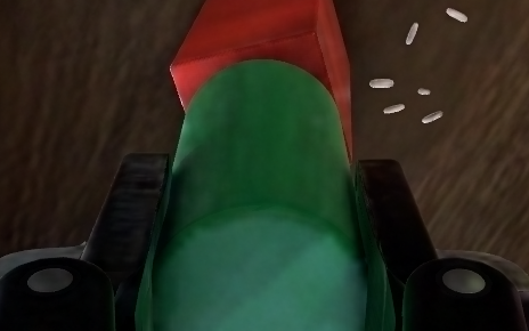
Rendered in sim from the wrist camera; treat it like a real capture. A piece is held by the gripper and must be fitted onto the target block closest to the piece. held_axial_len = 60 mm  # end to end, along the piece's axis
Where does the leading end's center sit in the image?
[263, 130]
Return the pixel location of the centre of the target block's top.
[263, 117]
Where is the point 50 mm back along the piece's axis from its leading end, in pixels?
[261, 273]
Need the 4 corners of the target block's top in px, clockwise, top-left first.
[167, 66], [316, 30], [353, 166], [213, 199]
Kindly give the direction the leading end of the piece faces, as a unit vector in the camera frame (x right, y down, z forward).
[-0.12, -0.36, 0.93]
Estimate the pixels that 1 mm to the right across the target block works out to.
5.2
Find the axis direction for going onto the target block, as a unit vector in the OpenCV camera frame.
[-0.04, -0.36, 0.93]
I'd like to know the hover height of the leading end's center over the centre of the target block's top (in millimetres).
5.8 mm
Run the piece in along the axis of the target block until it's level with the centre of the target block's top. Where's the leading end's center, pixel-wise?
[265, 118]
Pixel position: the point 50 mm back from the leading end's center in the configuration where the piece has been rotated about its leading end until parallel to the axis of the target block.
[234, 274]
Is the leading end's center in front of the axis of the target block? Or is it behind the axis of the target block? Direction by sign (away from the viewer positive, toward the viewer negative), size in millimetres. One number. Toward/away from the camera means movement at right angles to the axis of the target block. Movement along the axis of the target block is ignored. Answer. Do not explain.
0.0
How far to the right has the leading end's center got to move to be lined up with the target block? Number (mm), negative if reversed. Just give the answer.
-0.5
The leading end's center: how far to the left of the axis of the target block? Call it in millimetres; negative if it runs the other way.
-0.5
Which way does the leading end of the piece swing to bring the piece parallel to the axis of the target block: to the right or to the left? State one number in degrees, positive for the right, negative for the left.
+4
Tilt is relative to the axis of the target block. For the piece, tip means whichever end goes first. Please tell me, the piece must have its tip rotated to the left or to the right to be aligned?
To the right.
